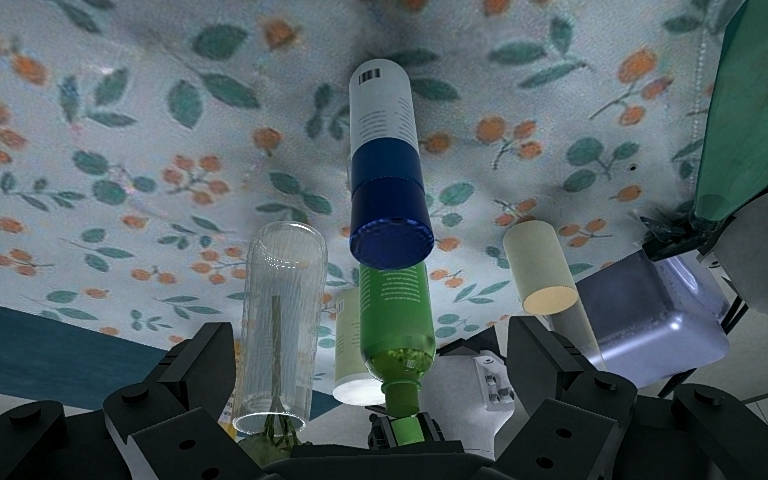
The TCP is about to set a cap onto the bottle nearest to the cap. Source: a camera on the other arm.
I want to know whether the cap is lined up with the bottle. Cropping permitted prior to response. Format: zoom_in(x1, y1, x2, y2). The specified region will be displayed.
zoom_in(340, 360, 440, 460)
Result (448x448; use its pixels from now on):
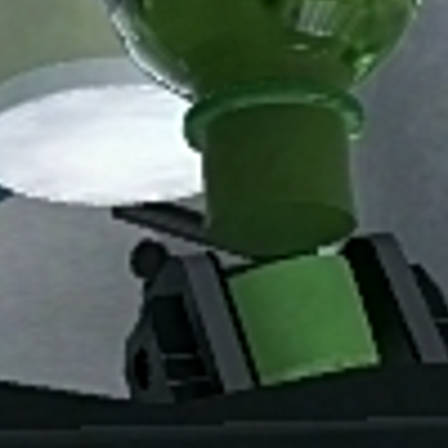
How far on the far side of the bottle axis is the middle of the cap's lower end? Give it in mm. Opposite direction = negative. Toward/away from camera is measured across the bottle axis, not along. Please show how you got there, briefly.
Leading end at (267, 289), bottle at (281, 229)
Gap along the axis ≈ 8.1 mm
Pushed straight on, it lands at (263, 241)
Its miss has a component of 10.9 px further from the camera
Scale that way ≈ 2.02 px/mm
Offset = 10.9 / 2.02 = 5.4 mm
Answer: 5.4
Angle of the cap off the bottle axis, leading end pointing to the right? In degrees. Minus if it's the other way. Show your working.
Leading end at (267, 289)
10 mm back along its center line: (285, 348)
If it were straight, that would be at (271, 350)
The difference has a component of 14.0 px to the right
At about 5.96 px/mm, that's 14.0 / 5.96 = 2.3 mm
Its back end leans asin(2.3 / 10) = 13° that way, so its leading end points to the left
Answer: -13
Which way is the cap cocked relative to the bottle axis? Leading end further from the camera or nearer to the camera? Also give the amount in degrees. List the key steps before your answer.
If it were straight, the cap would be seen about 72° from end-on
It's seen about 75° from end-on
Its back end leans 75 - 72 = 3° further from the camera, so its leading end points nearer to the camera
Answer: nearer, 3 degrees
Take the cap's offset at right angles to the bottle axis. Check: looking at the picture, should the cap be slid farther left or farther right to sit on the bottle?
Farther right
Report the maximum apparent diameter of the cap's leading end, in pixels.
171 px
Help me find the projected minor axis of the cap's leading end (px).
46 px
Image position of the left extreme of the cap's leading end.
(184, 315)
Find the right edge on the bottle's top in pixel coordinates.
(357, 224)
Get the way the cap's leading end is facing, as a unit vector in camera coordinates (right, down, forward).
[-0.28, -0.76, 0.58]
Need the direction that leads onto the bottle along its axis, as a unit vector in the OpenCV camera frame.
[-0.05, -0.77, 0.63]
